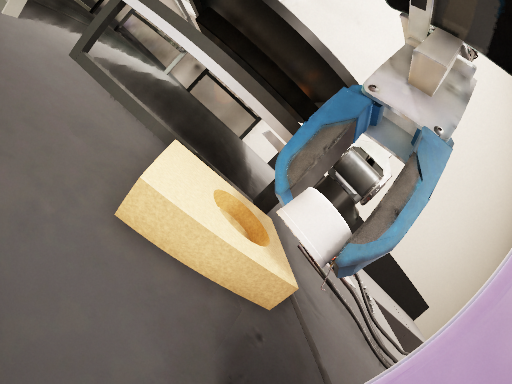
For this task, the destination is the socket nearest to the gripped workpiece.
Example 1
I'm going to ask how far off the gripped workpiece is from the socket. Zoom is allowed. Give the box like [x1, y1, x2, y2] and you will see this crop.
[150, 130, 390, 370]
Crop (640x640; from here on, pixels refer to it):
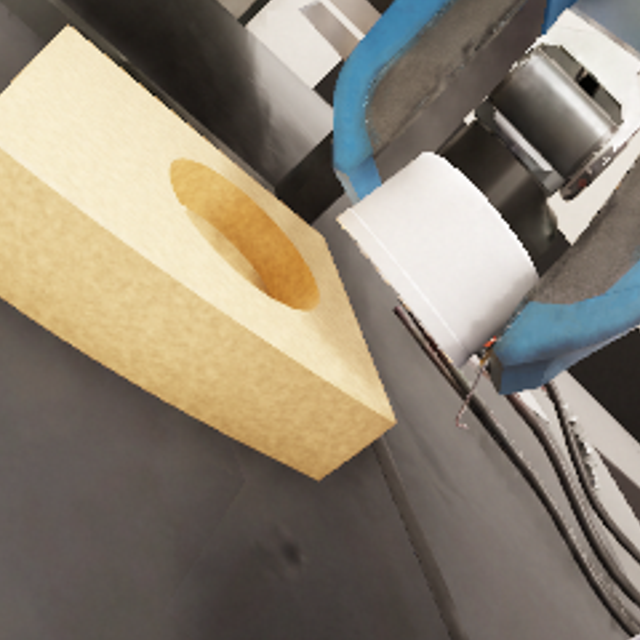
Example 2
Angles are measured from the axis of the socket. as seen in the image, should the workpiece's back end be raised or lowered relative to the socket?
it should be raised.
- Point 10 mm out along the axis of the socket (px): [279, 199]
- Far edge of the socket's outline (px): [273, 220]
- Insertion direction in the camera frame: [-0.70, 0.69, 0.19]
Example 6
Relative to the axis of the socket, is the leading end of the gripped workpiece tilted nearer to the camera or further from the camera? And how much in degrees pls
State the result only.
12° nearer
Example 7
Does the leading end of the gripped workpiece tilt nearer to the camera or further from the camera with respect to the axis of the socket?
Nearer
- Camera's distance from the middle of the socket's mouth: 13.5 cm
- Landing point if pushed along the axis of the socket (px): [348, 337]
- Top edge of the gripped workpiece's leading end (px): [336, 218]
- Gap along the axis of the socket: 14.1 mm
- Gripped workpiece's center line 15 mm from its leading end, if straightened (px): [450, 246]
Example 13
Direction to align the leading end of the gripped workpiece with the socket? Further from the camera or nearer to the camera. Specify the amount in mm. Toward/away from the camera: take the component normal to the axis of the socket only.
1.7 mm nearer
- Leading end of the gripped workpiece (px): [397, 294]
